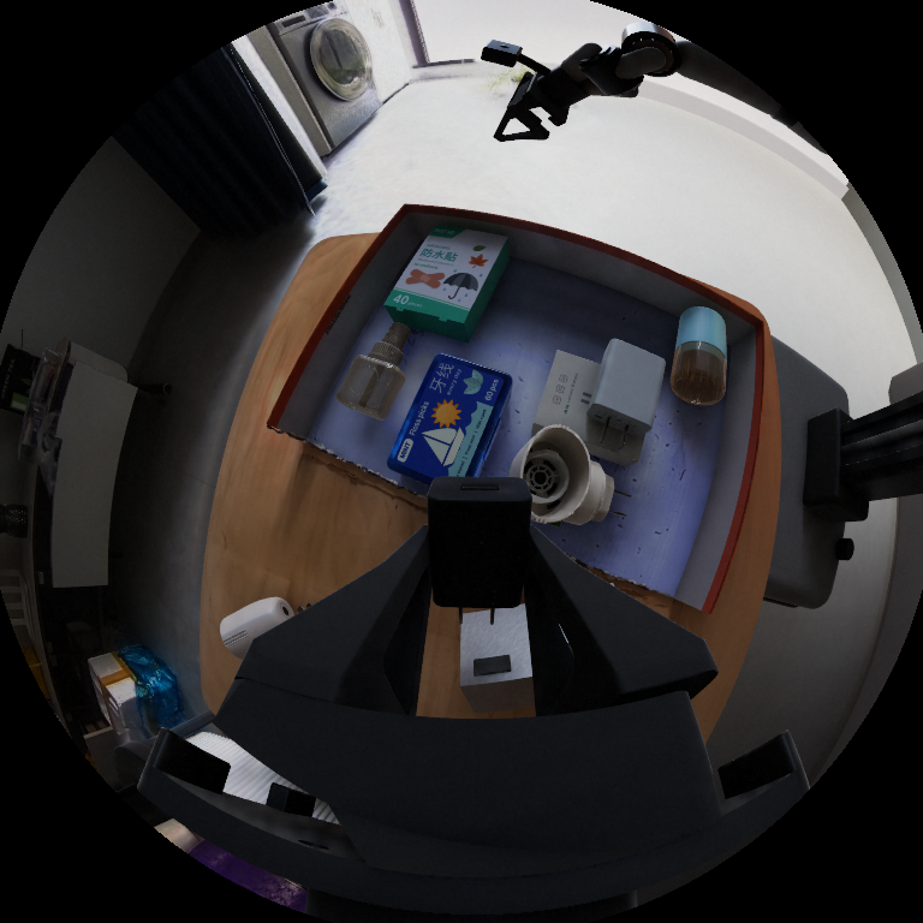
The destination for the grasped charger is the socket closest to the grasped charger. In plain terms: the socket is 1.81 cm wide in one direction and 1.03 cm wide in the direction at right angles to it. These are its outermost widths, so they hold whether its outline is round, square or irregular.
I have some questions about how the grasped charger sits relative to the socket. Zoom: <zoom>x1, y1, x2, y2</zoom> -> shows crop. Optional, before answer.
<zoom>370, 490, 600, 720</zoom>
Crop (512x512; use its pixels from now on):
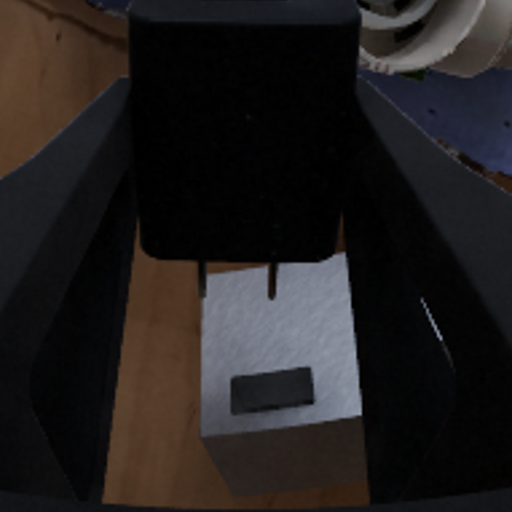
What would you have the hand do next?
Swing the grasped charger's rear end 14° to the left and 3° nearer to the camera, pivoting on its leading end. Move the grasped charger 1.7 mm nearer to the camera. Then push it straight in.
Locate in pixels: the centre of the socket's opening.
(271, 390)
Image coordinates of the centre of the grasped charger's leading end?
(236, 289)
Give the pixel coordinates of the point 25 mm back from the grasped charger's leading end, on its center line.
(240, 184)
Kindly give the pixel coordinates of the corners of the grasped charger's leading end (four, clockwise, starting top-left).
(199, 276), (274, 278), (275, 301), (197, 299)
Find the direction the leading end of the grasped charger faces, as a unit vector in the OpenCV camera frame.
[0.00, 0.95, 0.31]
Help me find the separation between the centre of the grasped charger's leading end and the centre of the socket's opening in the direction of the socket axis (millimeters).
36.5
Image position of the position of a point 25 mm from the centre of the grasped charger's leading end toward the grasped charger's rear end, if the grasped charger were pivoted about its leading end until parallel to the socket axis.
(206, 197)
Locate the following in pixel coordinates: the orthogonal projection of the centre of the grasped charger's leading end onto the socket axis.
(238, 295)
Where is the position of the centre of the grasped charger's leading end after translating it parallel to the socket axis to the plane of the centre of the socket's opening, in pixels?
(270, 384)
